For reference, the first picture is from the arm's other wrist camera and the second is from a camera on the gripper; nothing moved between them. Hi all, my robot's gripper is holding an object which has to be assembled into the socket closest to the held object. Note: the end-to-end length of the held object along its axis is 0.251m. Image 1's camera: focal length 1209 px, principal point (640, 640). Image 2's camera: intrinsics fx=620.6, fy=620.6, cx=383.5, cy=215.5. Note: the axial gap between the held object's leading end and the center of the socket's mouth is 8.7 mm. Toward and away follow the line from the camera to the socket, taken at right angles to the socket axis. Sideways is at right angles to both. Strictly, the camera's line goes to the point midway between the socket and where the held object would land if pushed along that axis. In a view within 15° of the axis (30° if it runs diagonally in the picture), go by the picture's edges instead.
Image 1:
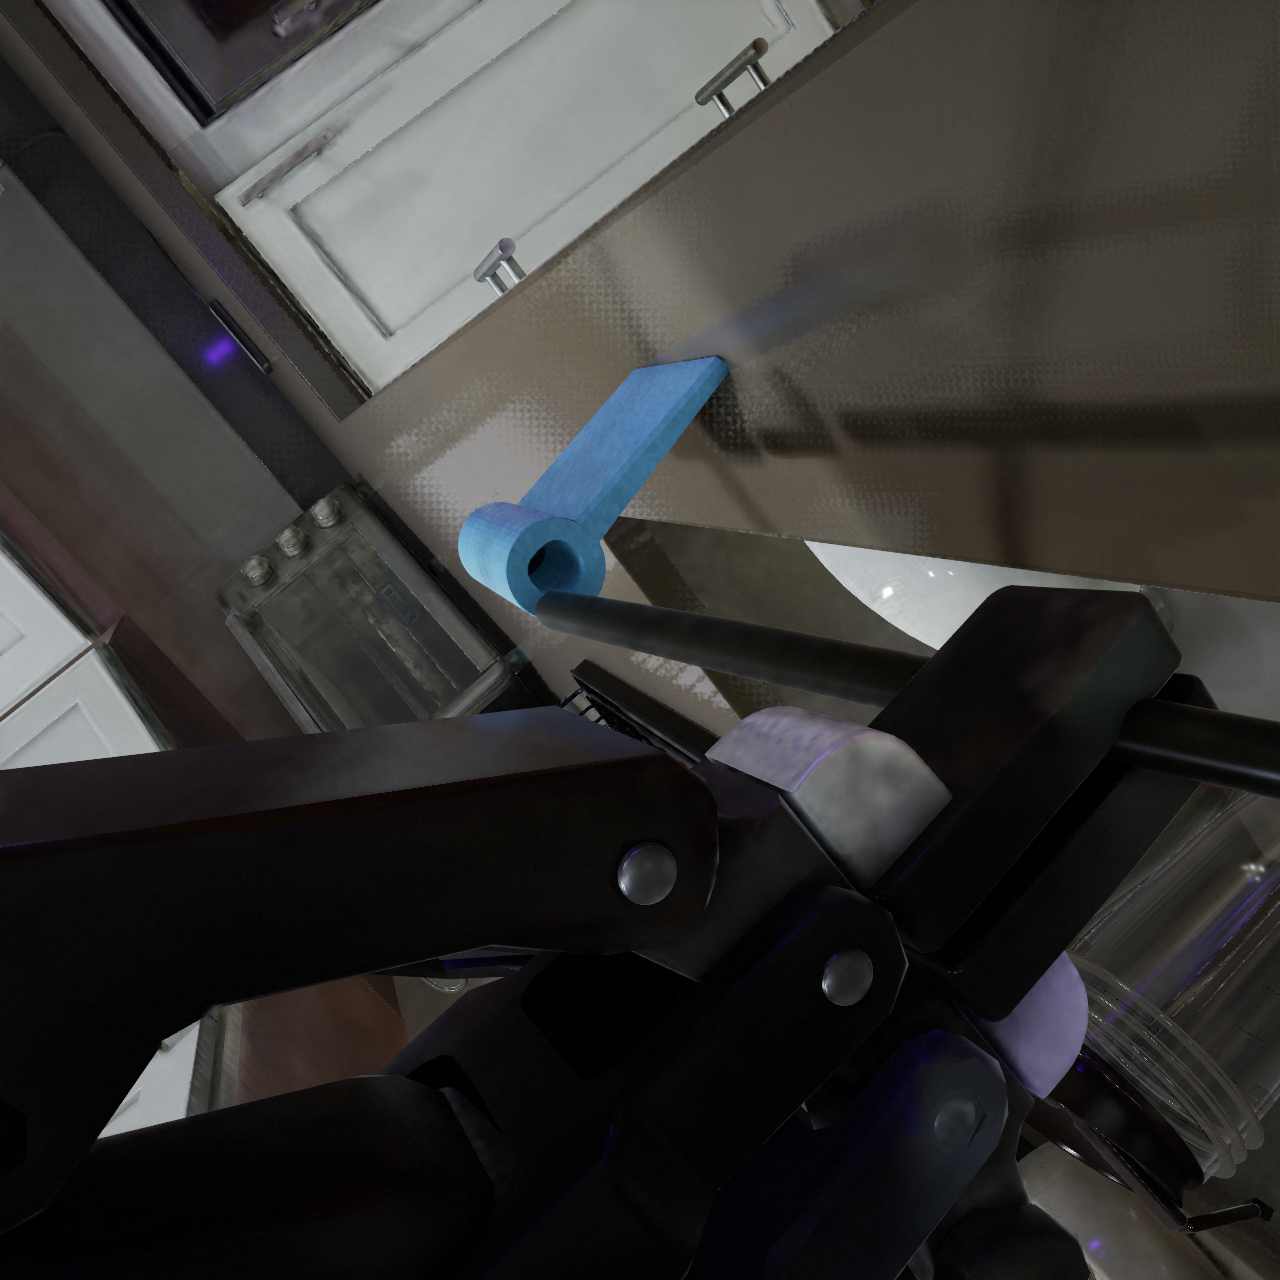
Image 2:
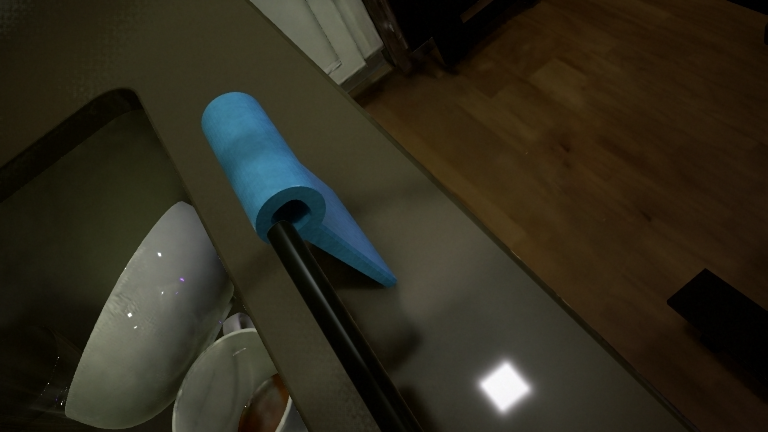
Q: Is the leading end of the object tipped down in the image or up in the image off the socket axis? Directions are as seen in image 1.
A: down
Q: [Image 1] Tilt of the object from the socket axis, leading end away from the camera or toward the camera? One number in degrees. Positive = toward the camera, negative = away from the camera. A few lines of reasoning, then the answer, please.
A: Leading end at (551, 609)
50 mm back along its center line: (642, 628)
If it were straight, that would be at (620, 649)
The difference has a component of 10.8 px away from the camera
At about 5.37 px/mm, that's 10.8 / 5.37 = 2.0 mm
Its back end leans asin(2.0 / 50) = 2° that way, so its leading end points toward the camera
So: 2
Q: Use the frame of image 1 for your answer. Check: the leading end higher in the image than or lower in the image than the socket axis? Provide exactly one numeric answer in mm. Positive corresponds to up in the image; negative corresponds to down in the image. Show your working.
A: Leading end at (551, 609), socket at (556, 569)
Gap along the axis ≈ 8.7 mm
Pushed straight in, it lands at (542, 603)
Its miss has a component of 37.2 px down in the image
Scale that way ≈ 4.55 px/mm
Offset = 37.2 / 4.55 = 8.2 mm
So: -8.2
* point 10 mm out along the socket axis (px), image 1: (568, 574)
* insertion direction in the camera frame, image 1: [-0.31, -0.16, 0.94]
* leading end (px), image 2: (278, 229)
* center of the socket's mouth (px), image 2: (291, 217)
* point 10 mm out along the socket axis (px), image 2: (303, 237)
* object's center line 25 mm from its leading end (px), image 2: (317, 291)
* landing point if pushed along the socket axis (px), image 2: (268, 211)
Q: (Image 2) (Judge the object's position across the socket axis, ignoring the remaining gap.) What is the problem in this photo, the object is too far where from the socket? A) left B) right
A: A
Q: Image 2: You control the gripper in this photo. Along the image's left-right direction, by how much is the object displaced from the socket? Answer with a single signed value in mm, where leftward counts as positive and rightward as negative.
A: +4.9 mm
